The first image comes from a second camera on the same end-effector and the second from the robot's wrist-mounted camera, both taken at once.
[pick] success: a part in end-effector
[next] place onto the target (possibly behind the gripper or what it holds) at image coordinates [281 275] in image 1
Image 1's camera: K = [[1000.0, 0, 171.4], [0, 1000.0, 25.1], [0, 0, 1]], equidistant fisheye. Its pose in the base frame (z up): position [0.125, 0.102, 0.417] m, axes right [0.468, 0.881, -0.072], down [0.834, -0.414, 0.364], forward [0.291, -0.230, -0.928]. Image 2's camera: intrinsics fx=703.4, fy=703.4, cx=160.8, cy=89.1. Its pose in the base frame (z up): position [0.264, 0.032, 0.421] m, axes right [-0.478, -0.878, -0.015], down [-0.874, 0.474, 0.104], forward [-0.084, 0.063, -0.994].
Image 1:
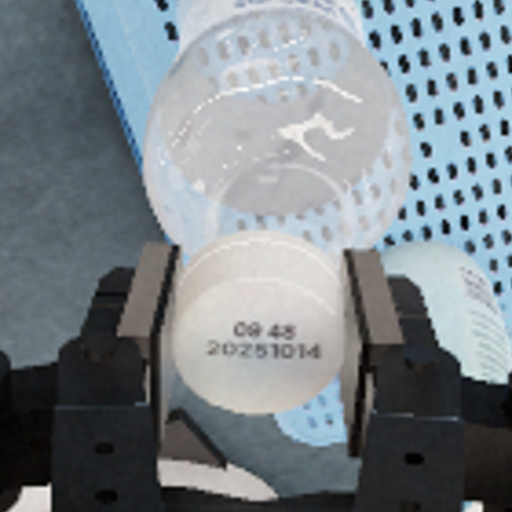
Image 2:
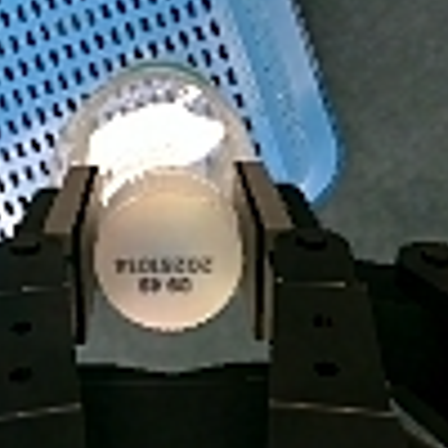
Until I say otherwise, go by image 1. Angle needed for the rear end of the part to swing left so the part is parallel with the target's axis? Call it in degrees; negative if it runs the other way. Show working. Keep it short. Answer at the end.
Leading end at (259,302)
10 mm back along its center line: (258,335)
If it were straight, that would be at (259,337)
The difference has a component of 0.4 px left
At about 5.91 px/mm, that's 0.4 / 5.91 = 0.1 mm
Its rear end leans asin(0.1 / 10) = 1° that way, so its leading end points right
Answer: -1
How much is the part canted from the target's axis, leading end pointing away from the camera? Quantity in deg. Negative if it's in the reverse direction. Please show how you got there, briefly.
Leading end at (259,302)
10 mm back along its center line: (258,335)
If it were straight, that would be at (259,337)
The difference has a component of 2.1 px towards the camera
At about 4.51 px/mm, that's 2.1 / 4.51 = 0.5 mm
Its rear end leans asin(0.5 / 10) = 3° that way, so its leading end points away from the camera
Answer: 3
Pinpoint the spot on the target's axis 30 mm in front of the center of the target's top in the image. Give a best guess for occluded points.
(285,382)
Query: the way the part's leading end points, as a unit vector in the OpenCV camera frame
[0.08, -0.32, 0.94]
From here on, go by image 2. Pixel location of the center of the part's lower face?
(168,234)
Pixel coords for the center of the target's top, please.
(149,222)
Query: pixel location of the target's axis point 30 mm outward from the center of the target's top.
(144,269)
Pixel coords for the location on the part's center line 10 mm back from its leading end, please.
(168,252)
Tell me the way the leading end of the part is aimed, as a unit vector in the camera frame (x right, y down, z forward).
[0.00, -0.15, 0.99]
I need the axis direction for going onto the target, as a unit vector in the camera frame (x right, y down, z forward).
[0.02, -0.10, 0.99]
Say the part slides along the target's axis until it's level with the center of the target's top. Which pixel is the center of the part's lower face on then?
(168,223)
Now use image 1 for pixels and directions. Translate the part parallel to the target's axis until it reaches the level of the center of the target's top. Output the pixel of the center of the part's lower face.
(259,274)
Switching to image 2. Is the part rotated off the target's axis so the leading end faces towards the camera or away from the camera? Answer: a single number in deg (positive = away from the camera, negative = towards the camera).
-3
